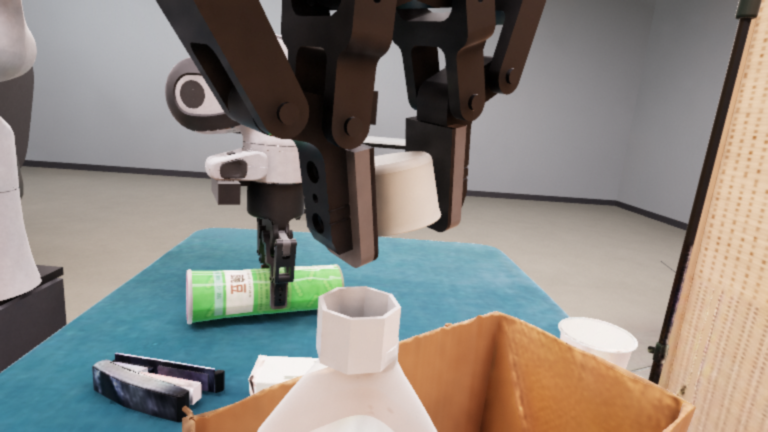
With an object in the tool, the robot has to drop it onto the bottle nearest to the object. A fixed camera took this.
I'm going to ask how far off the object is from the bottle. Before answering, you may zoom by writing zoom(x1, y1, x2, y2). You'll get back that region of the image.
zoom(250, 170, 500, 420)
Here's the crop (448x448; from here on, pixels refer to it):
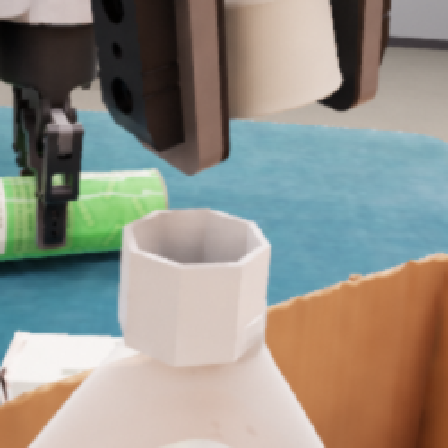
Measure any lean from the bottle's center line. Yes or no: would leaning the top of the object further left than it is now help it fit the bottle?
no
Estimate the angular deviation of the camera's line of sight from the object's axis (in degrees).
75.3
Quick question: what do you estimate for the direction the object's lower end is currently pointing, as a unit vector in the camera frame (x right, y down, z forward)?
[0.16, 0.96, 0.24]
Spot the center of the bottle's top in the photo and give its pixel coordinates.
x=195, y=235
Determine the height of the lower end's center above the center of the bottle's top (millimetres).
23.1
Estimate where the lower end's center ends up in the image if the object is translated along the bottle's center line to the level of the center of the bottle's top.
x=246, y=207
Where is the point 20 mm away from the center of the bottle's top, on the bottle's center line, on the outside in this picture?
x=204, y=126
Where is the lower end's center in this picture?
x=257, y=92
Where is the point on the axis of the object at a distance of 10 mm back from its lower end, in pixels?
x=248, y=41
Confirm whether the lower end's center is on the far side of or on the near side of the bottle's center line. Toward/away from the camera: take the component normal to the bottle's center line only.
far side
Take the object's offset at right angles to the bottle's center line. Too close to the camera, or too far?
Too far.
